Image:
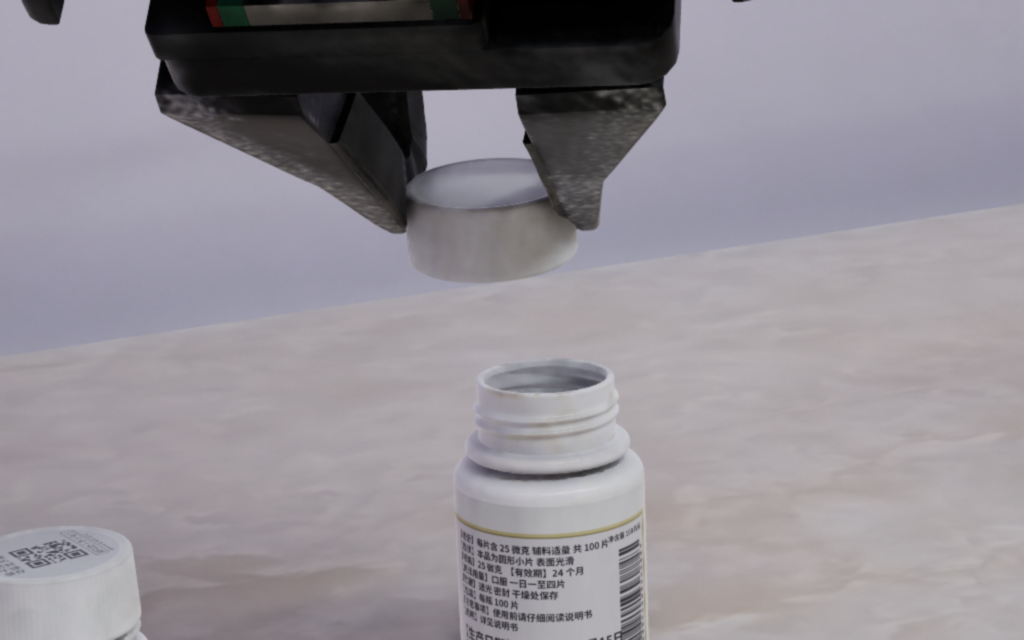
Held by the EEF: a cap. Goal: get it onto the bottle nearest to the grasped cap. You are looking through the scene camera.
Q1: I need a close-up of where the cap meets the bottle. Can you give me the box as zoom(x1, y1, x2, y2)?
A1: zoom(260, 80, 620, 440)
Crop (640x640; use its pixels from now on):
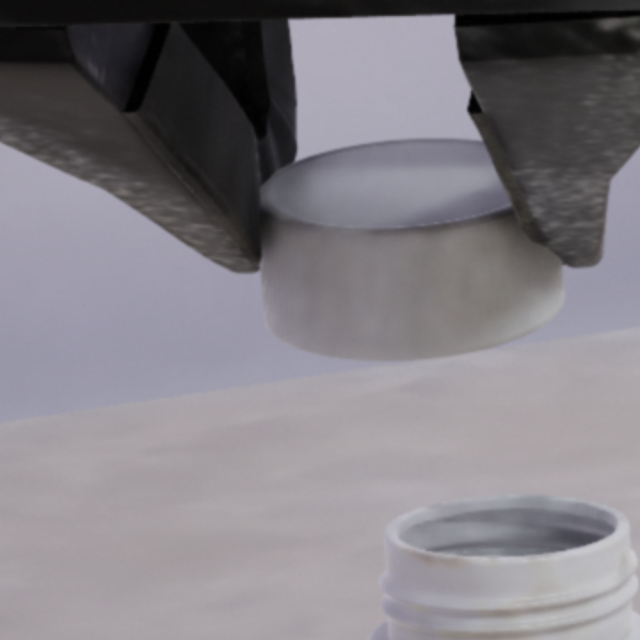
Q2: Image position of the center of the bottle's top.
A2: (506, 525)
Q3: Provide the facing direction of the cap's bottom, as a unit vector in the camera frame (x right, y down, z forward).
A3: [0.07, 0.93, 0.36]
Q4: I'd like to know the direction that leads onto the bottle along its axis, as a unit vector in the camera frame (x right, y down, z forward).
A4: [0.04, 0.97, 0.25]
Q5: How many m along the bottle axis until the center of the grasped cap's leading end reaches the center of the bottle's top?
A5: 0.0248 m
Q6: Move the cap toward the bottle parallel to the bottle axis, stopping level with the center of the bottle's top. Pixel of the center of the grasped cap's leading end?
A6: (424, 558)
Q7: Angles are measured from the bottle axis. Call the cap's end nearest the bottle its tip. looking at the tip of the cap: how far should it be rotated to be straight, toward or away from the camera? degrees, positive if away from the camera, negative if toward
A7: -7°
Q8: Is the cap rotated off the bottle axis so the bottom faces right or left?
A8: right
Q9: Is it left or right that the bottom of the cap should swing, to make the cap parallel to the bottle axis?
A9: left
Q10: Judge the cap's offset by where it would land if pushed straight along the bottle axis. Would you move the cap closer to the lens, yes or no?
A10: No
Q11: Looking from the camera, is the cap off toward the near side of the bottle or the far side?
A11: Near side
